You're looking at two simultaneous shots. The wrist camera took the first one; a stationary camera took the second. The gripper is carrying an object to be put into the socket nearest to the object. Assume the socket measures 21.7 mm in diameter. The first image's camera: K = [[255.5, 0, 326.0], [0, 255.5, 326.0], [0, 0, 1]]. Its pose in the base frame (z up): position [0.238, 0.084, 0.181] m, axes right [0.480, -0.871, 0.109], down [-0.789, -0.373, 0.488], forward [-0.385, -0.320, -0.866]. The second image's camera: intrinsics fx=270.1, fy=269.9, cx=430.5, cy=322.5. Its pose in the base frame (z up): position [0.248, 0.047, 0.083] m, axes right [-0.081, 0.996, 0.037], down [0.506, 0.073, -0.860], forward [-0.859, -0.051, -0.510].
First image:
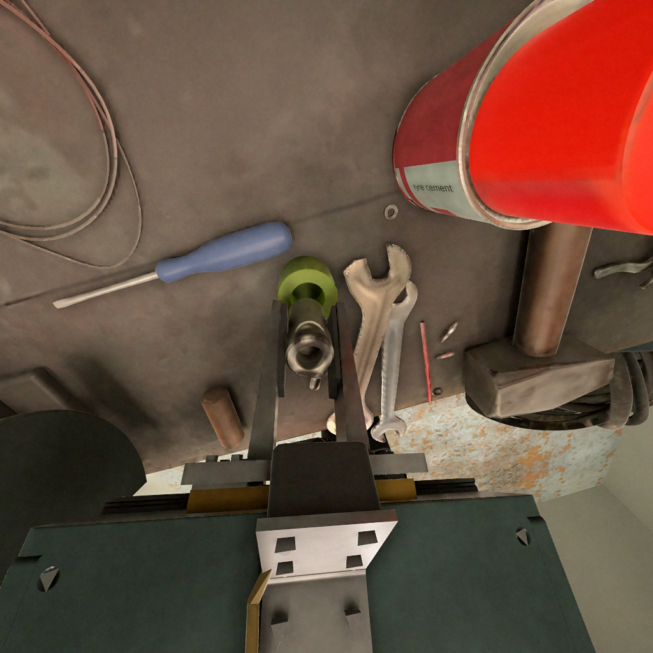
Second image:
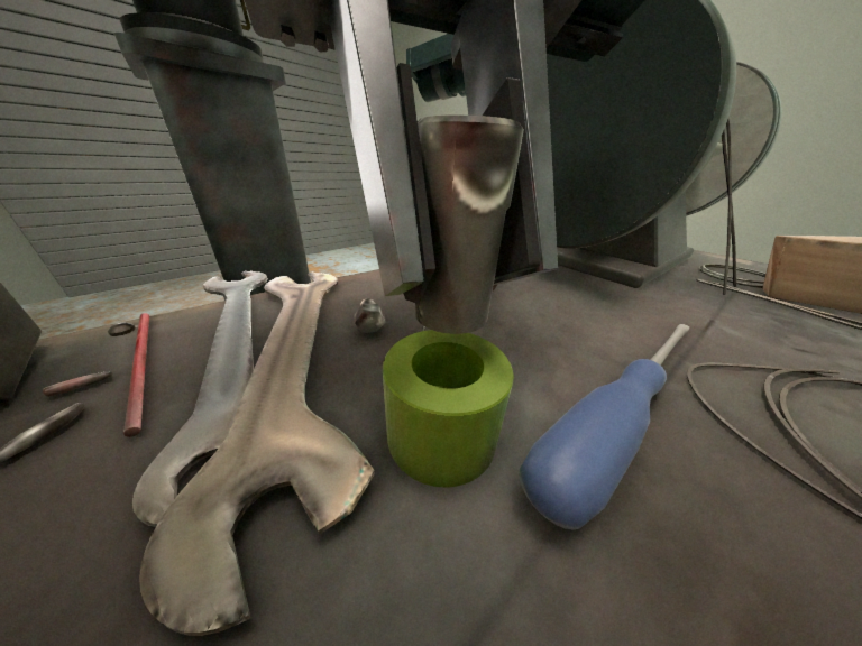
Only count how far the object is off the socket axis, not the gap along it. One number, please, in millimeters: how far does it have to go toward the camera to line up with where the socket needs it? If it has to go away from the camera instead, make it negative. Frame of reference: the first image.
+3.3 mm
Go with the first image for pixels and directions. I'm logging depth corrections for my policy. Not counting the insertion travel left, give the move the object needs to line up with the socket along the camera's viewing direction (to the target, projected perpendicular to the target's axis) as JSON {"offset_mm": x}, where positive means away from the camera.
{"offset_mm": -3.3}
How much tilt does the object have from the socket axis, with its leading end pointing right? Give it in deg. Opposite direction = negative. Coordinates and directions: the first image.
0
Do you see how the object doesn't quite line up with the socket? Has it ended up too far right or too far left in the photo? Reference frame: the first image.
It's ended up too far left.
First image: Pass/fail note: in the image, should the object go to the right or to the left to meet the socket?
To the right
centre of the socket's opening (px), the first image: (308, 298)
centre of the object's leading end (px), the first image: (306, 314)
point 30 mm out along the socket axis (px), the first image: (310, 321)
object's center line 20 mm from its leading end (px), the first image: (308, 330)
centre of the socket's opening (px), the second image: (447, 362)
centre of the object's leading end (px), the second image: (451, 314)
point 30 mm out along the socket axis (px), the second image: (456, 265)
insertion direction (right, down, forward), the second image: [-0.04, 0.86, 0.51]
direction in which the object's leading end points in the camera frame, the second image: [-0.04, 0.85, 0.52]
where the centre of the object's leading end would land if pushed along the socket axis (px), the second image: (447, 354)
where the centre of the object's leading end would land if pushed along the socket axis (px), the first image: (305, 303)
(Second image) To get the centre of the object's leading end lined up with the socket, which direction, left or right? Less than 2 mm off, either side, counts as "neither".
neither
